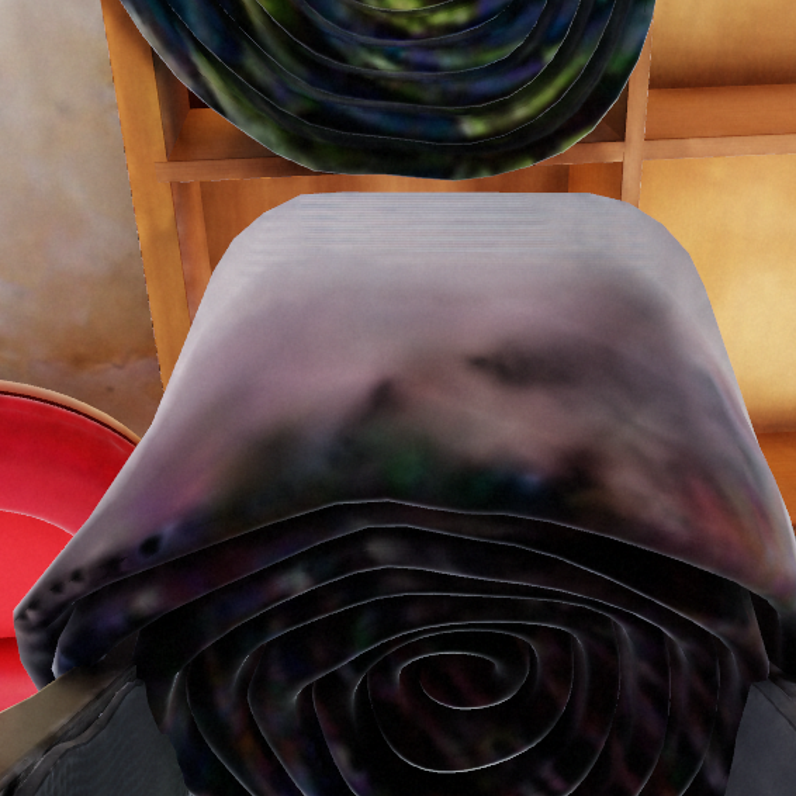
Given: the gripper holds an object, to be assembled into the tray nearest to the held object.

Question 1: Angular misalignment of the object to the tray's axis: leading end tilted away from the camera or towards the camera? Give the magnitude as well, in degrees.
towards, 7 degrees
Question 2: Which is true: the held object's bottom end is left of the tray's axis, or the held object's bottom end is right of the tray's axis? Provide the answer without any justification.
right
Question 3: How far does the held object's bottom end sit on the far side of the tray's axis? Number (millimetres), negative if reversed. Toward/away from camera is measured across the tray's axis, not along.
-6.5
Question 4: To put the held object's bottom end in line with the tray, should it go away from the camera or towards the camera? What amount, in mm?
away, 6.5 mm
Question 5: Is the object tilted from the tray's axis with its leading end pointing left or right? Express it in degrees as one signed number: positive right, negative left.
9
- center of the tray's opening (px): (407, 380)
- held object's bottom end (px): (450, 422)
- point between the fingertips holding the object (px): (453, 614)
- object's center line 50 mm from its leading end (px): (444, 637)
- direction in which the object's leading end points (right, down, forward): [0.04, -0.65, 0.76]
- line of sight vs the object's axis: 35 degrees
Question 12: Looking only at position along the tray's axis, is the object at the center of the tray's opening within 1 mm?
no
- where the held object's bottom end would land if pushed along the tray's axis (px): (431, 343)
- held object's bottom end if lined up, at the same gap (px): (423, 463)
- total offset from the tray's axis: 8.8 mm
